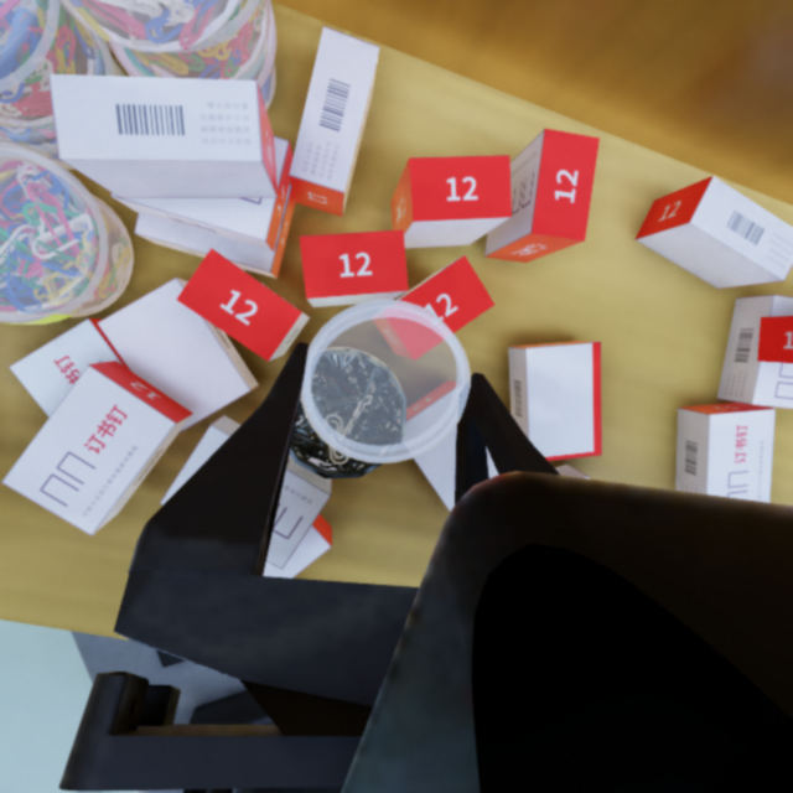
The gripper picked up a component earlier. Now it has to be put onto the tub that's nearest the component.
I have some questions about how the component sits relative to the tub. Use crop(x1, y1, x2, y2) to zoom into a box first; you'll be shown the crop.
crop(230, 190, 630, 590)
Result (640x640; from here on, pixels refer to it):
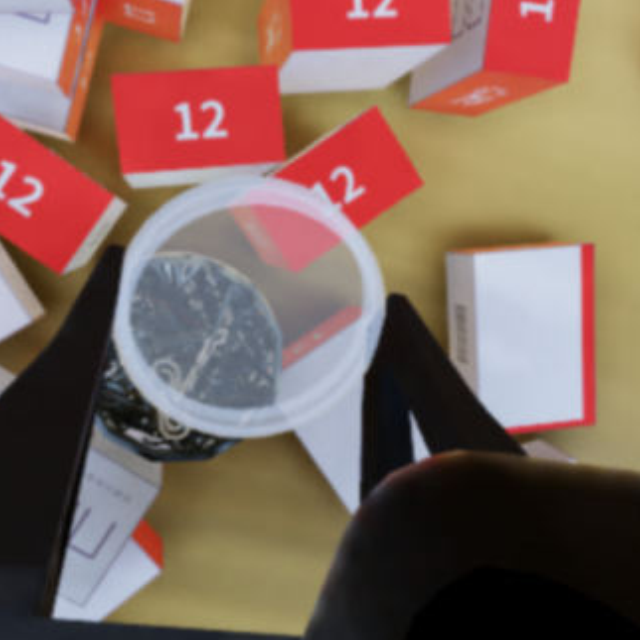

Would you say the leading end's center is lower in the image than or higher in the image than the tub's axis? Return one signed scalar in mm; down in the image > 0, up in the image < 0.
-14.2

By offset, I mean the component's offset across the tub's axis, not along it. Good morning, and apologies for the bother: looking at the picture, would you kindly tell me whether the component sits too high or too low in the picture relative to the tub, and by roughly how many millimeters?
Too high, by 14.2 mm

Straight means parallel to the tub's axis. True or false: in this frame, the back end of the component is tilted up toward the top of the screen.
False

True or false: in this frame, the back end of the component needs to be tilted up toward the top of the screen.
True
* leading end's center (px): (247, 306)
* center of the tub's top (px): (179, 361)
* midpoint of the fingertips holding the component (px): (255, 287)
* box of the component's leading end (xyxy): [114, 176, 376, 419]
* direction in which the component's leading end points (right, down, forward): [-0.13, -0.40, 0.91]
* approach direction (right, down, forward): [-0.13, -0.13, 0.98]
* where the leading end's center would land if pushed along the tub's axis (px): (240, 299)
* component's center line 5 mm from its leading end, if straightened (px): (250, 308)
